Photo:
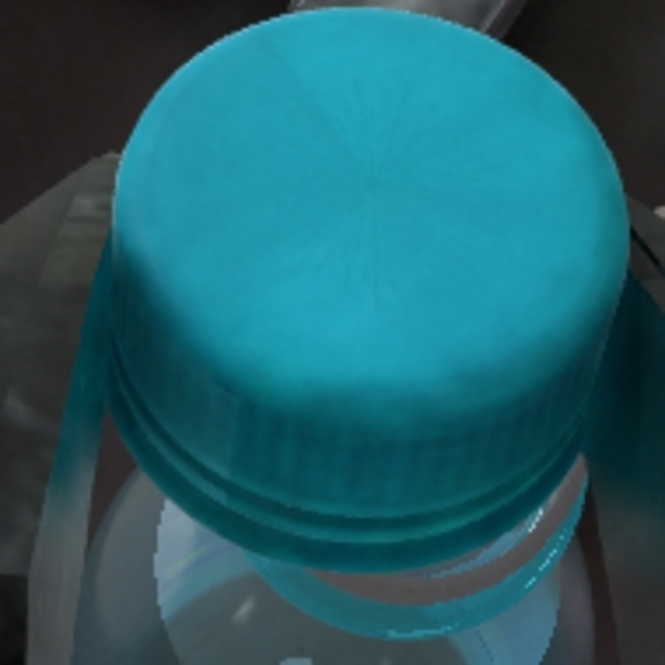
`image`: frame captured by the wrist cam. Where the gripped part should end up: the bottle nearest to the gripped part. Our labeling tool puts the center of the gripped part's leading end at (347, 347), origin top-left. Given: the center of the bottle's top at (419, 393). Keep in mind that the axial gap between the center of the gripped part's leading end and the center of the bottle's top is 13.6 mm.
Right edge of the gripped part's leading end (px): (594, 415)
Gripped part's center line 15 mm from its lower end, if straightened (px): (365, 267)
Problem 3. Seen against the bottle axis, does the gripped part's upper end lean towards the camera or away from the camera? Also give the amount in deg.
Away, 14°
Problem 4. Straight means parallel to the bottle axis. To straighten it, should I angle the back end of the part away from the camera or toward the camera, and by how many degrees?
Toward the camera, 14 degrees
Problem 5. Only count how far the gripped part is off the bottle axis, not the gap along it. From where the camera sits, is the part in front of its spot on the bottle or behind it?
in front
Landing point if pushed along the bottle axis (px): (334, 405)
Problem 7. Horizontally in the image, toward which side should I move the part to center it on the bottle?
The right.
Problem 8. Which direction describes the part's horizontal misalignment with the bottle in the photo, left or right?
Left
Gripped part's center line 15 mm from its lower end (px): (371, 211)
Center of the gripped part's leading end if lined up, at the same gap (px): (441, 334)
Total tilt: 14°
